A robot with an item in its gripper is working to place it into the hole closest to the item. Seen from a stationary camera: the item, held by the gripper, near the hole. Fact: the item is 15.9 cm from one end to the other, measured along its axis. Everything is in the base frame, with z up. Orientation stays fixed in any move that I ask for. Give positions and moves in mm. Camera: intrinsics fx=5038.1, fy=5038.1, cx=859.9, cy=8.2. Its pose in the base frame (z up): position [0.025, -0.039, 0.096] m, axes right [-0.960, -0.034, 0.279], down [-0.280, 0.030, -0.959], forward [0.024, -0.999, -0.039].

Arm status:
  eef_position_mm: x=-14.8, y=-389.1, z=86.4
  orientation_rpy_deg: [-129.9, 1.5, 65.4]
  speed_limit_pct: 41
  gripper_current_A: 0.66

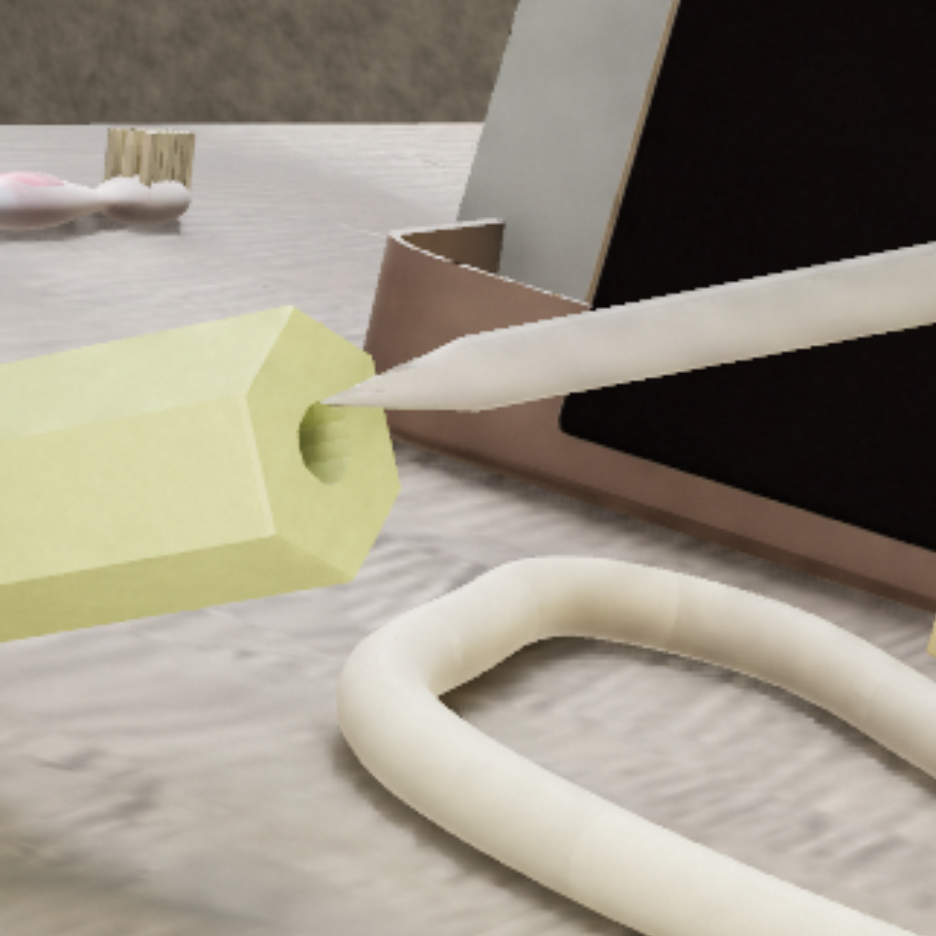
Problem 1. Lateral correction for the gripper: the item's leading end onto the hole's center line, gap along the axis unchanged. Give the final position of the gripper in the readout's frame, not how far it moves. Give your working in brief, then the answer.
Now at x=-14.8, y=-389.1, z=86.4
Move by x=-1.1, y=0.9, z=-2.8
x: -14.8 - 1.1 = -15.9
y: -389.1 + 0.9 = -388.2
z: 86.4 - 2.8 = 83.6
So: x=-15.9, y=-388.2, z=83.6

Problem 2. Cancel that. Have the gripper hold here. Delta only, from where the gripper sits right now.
x=0.0, y=0.0, z=0.0
